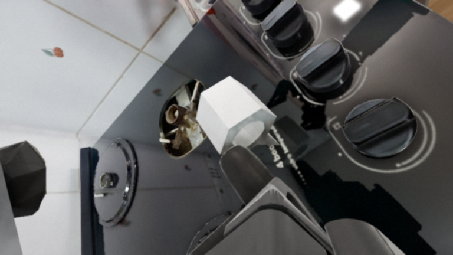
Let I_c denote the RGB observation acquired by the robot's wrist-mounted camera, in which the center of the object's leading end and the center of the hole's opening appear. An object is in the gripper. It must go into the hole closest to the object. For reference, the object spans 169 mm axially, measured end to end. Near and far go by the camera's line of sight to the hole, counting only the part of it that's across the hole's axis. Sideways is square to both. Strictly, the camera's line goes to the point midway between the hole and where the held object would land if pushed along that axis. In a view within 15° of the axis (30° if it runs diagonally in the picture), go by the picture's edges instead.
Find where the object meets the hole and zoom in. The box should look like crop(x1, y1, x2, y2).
crop(130, 90, 260, 220)
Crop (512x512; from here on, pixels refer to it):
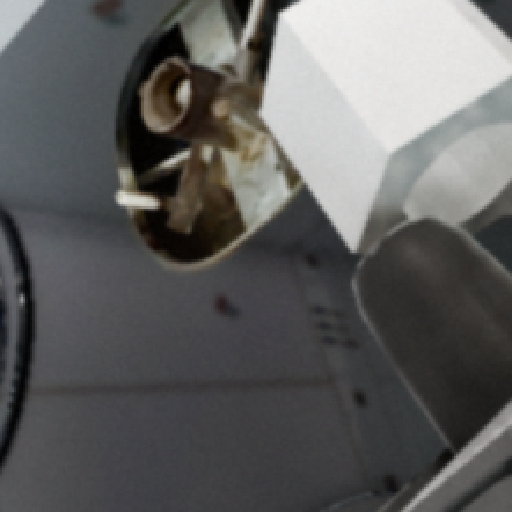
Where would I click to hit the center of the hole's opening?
(468, 178)
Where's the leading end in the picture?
(390, 242)
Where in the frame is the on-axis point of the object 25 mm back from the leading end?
(475, 351)
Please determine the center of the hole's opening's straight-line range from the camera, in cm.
15.5 cm
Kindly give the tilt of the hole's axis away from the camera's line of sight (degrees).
62°
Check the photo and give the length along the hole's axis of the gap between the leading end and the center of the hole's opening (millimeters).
3.9 mm
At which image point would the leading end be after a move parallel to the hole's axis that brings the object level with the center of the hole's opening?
(380, 227)
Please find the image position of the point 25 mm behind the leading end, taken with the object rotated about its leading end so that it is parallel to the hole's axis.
(467, 350)
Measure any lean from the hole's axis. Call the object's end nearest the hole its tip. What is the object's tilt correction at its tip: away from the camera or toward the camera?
The tip needs 11° away from the camera.
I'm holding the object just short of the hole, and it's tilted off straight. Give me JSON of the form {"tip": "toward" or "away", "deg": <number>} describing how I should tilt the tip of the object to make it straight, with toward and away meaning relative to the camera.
{"tip": "away", "deg": 11}
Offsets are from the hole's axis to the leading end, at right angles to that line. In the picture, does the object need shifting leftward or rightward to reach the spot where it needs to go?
It needs shifting rightward.
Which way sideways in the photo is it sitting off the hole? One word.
left
